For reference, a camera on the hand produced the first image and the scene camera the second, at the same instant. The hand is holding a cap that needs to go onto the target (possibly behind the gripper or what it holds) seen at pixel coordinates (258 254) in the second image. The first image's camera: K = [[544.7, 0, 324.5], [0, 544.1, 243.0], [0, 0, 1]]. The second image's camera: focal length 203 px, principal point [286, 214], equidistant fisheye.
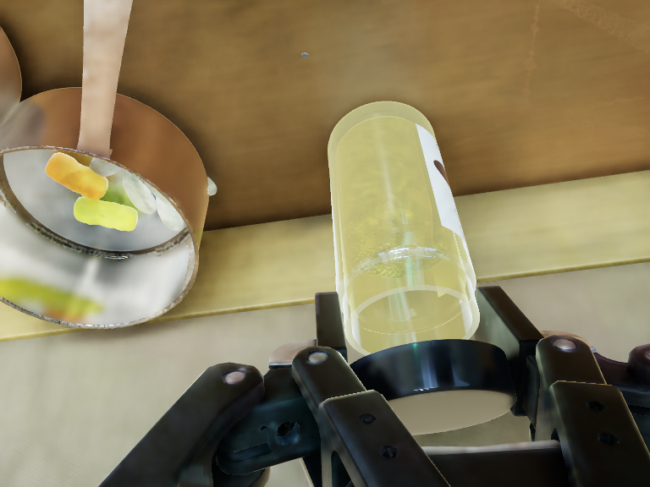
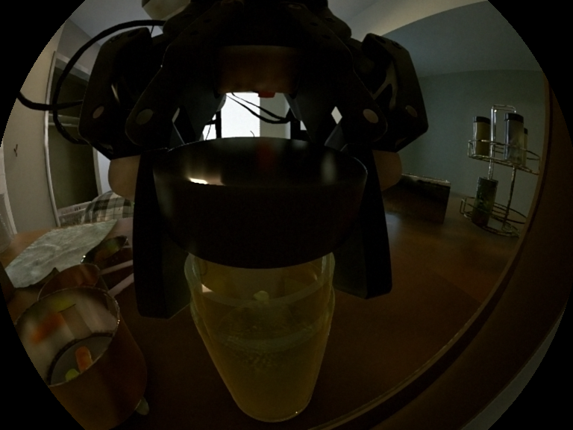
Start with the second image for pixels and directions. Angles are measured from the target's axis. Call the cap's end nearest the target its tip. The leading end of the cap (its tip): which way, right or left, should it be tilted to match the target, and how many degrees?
Right, 3°

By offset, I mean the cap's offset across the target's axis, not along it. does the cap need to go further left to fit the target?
yes

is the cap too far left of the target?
no

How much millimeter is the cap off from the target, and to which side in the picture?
0.7 mm to the right

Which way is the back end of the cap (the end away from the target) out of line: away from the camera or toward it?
Toward it

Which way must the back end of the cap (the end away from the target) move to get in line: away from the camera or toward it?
Away from the camera

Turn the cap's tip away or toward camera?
toward
